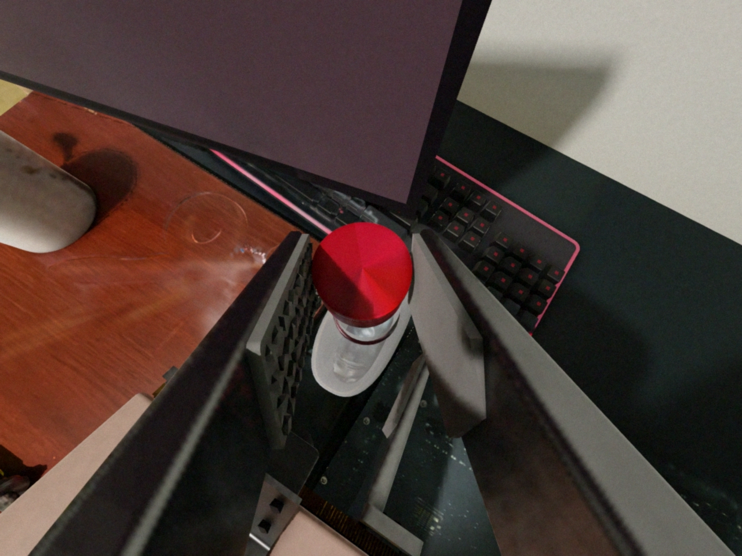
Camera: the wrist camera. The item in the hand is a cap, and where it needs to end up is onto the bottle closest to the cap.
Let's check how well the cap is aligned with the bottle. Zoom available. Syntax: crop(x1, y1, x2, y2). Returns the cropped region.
crop(260, 190, 450, 380)
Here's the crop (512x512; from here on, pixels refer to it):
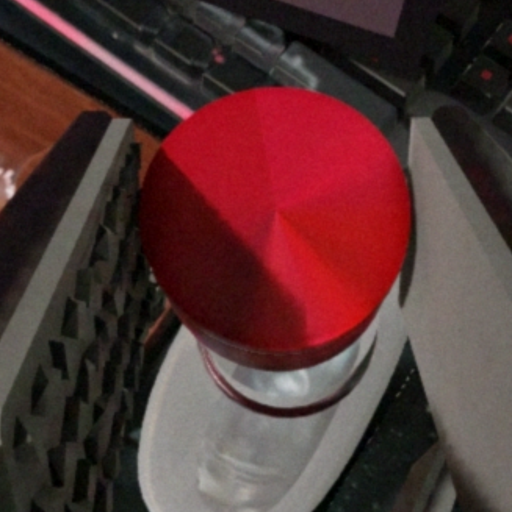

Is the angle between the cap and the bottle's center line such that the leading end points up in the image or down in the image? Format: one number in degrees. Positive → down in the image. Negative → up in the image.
0

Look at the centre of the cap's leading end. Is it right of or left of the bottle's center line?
left

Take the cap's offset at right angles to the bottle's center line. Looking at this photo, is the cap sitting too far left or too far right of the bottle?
It's sitting too far left.

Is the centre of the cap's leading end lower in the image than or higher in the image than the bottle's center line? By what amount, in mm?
5.2 mm higher

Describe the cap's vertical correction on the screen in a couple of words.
Move it down

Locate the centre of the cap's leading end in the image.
[277, 252]

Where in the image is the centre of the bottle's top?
[288, 304]

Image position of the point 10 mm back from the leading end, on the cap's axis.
[276, 231]

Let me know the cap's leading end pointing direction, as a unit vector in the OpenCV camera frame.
[-0.03, 0.27, 0.96]

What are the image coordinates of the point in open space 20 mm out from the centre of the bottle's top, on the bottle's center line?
[291, 269]

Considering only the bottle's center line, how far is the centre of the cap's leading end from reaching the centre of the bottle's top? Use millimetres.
Can't tell exactly from nearly end-on: about 4 to 16 mm. A side view would settle it.

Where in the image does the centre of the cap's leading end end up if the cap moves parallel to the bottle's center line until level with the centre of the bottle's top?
[277, 267]
